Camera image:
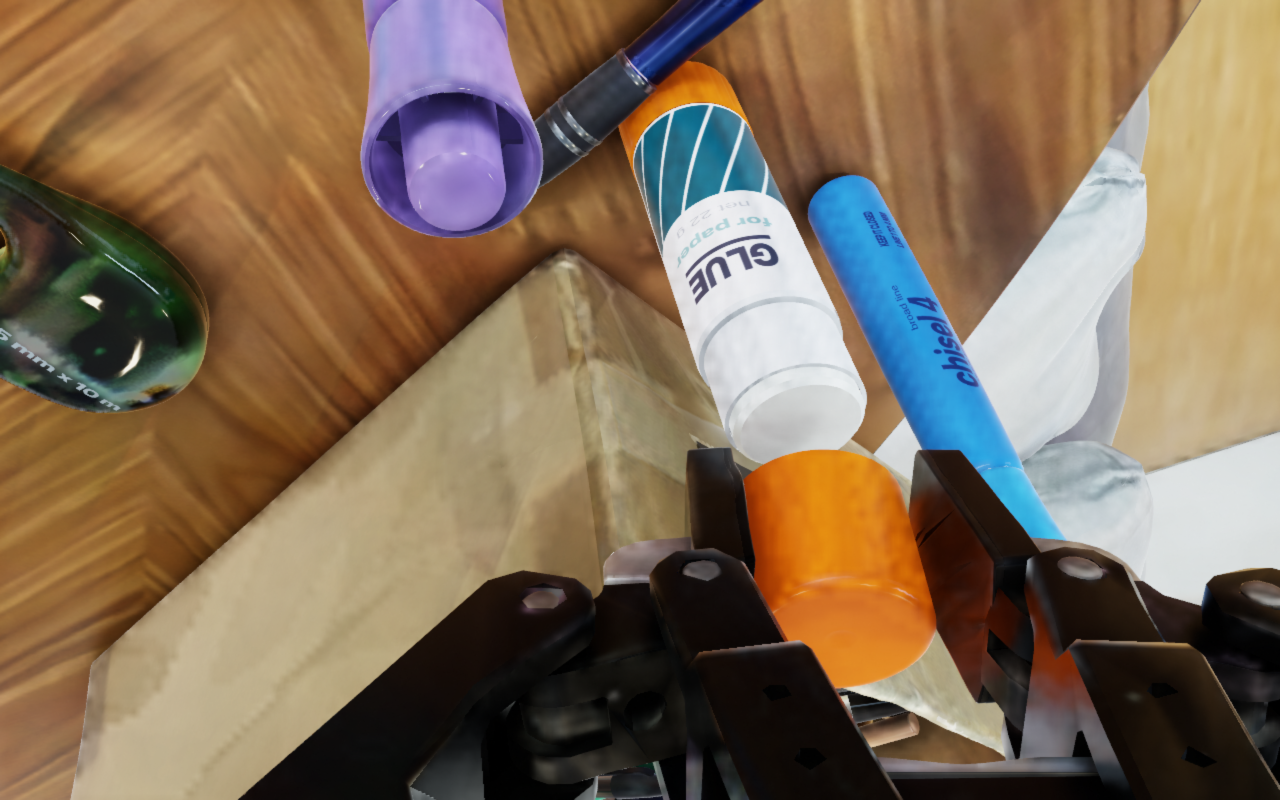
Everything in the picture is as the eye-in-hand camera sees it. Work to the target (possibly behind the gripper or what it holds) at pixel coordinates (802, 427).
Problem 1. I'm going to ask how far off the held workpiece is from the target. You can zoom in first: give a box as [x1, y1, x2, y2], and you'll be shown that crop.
[620, 310, 1040, 730]
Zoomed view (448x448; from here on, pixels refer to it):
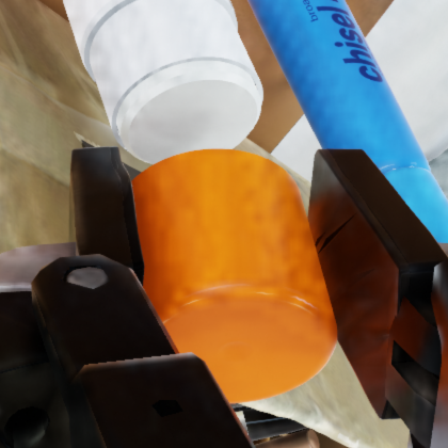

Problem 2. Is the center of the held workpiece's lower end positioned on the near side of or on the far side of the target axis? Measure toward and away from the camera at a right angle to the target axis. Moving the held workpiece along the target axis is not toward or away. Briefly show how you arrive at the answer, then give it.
Leading end at (208, 211), target at (194, 125)
Gap along the axis ≈ 15.0 mm
Pushed straight on, it lands at (180, 136)
Its miss has a component of 5.8 px to the far side
Scale that way ≈ 3.89 px/mm
Offset = 5.8 / 3.89 = 1.5 mm
So: far side

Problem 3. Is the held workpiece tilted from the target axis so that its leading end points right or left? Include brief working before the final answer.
Leading end at (208, 211)
20 mm back along its center line: (226, 320)
If it were straight, that would be at (250, 325)
The difference has a component of 20.6 px left
At about 7.31 px/mm, that's 20.6 / 7.31 = 2.8 mm
Its tail end leans asin(2.8 / 20) = 8° that way, so its leading end points right
So: right

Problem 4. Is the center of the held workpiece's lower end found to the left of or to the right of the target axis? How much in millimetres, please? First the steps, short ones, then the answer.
Leading end at (208, 211), target at (194, 125)
Gap along the axis ≈ 15.0 mm
Pushed straight on, it lands at (180, 136)
Its miss has a component of 16.8 px left
Scale that way ≈ 6.37 px/mm
Offset = 16.8 / 6.37 = 2.6 mm
So: 2.6 mm left

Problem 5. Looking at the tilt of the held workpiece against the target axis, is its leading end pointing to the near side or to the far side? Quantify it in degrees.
8 degrees to the far side
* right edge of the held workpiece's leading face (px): (300, 189)
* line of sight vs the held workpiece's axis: 49 degrees
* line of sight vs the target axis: 52 degrees
